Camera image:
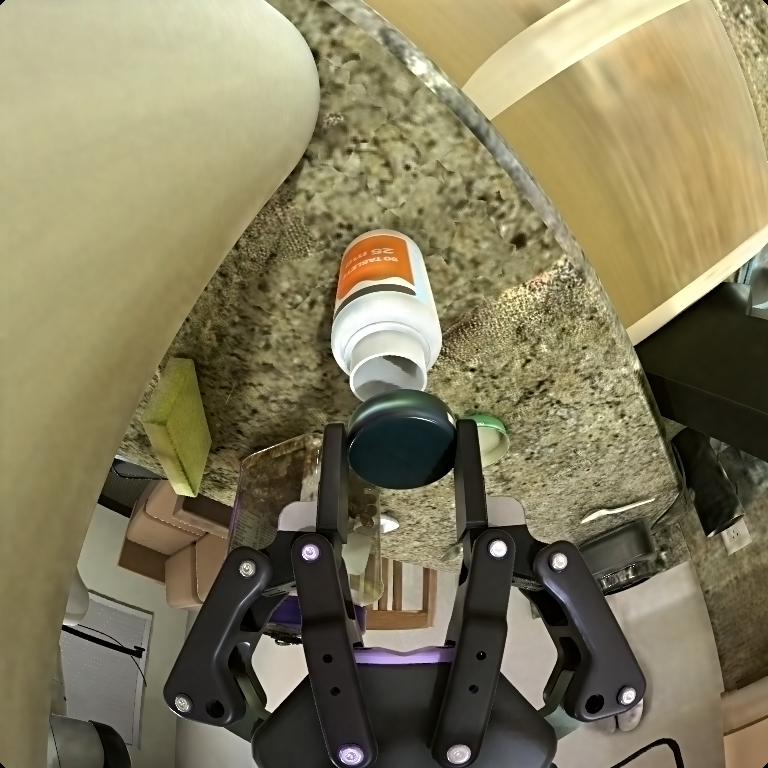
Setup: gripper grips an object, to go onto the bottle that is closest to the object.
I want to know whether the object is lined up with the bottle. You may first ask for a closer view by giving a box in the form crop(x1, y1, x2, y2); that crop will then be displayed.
crop(300, 310, 490, 500)
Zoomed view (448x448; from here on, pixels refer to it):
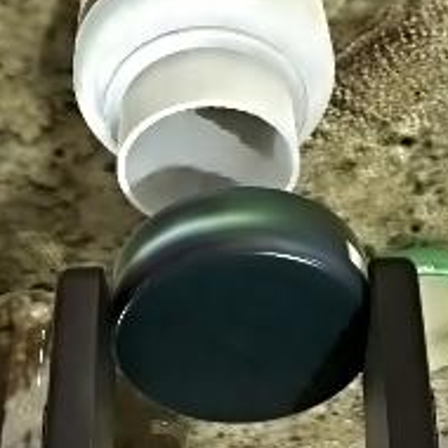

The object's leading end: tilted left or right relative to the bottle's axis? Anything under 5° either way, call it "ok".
ok

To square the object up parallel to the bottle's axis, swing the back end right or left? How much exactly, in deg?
0°

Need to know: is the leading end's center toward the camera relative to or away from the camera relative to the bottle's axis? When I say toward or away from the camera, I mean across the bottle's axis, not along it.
away

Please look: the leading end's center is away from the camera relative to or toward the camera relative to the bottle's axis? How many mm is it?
3.3 mm away

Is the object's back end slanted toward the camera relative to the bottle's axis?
yes

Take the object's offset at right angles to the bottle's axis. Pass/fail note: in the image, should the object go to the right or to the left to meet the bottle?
To the left
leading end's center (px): (240, 284)
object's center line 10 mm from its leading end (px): (243, 331)
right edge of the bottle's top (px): (301, 164)
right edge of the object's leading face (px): (366, 276)
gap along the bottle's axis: 22.4 mm
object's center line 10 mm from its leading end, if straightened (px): (244, 336)
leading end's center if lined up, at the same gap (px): (214, 273)
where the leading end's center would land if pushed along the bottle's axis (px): (232, 182)
